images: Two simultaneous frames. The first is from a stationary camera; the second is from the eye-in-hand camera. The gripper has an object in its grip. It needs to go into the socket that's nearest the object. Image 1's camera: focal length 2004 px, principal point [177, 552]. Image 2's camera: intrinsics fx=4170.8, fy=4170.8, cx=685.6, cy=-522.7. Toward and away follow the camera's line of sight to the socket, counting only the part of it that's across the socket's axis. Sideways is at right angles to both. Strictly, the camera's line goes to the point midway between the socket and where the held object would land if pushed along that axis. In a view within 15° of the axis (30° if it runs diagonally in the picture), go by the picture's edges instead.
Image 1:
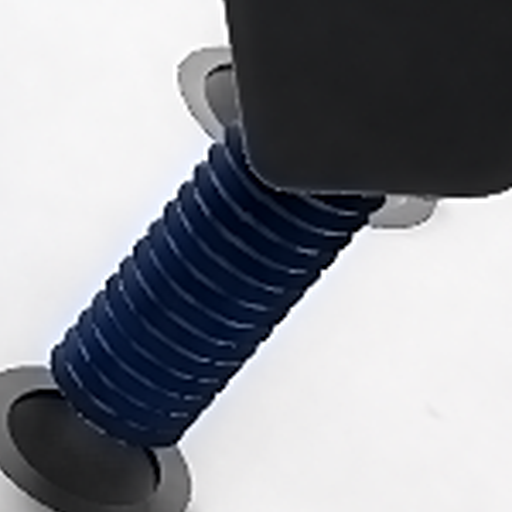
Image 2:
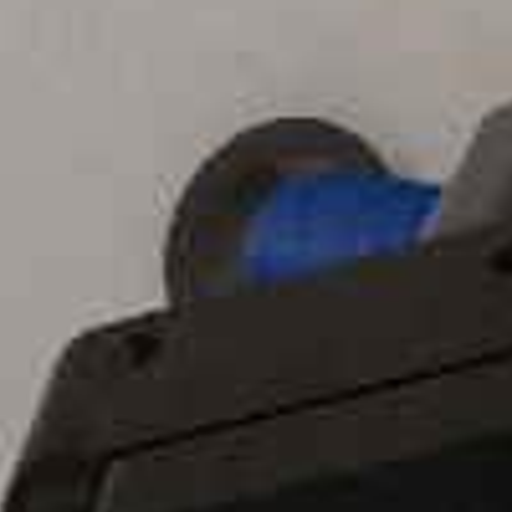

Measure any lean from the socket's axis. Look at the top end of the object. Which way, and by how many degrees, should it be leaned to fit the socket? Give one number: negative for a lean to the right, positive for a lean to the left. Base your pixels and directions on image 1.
+8.6°
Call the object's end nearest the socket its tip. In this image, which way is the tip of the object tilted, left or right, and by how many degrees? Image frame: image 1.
Left, 8.6 degrees
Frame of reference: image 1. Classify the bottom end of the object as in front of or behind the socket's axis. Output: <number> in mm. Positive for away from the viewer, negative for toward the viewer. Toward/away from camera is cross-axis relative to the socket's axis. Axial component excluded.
0.4
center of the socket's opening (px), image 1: [84, 446]
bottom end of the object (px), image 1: [114, 396]
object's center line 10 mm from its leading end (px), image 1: [225, 261]
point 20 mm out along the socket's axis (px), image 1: [257, 139]
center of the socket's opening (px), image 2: [286, 249]
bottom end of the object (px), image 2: [316, 257]
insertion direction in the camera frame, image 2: [-0.53, -0.05, 0.85]
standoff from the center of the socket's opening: 3.4 mm
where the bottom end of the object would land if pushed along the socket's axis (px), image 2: [283, 242]
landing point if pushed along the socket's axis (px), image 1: [88, 443]
